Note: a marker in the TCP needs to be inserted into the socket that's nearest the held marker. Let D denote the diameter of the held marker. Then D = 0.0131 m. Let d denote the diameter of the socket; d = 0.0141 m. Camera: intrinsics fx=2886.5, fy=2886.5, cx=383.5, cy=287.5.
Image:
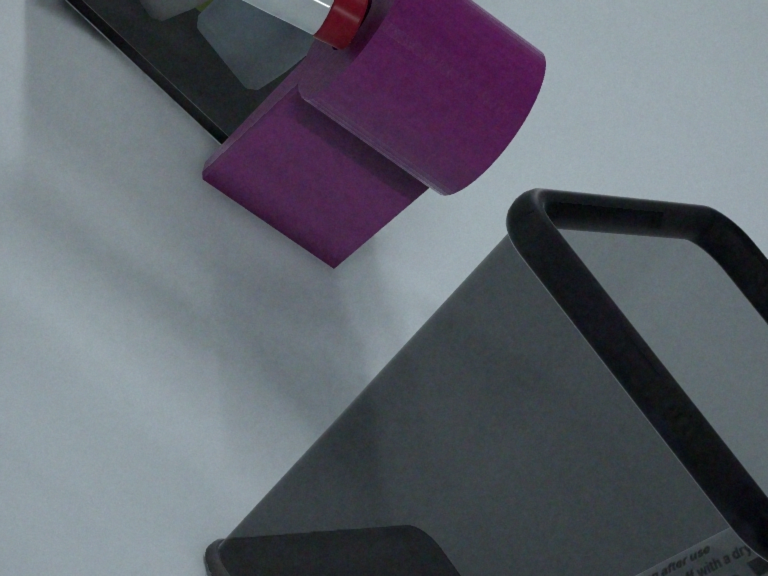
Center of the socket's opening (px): x=351, y=23
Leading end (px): x=355, y=23
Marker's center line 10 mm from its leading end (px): x=314, y=3
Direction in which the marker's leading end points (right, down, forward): [0.88, 0.41, 0.24]
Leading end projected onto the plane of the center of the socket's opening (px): x=362, y=28
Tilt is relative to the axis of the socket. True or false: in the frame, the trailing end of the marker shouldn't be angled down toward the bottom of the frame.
True
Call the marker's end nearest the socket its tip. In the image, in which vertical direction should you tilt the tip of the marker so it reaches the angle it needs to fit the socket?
Down
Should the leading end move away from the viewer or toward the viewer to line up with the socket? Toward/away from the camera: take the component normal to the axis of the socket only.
Away
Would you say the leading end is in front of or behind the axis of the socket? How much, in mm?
9.0 mm in front
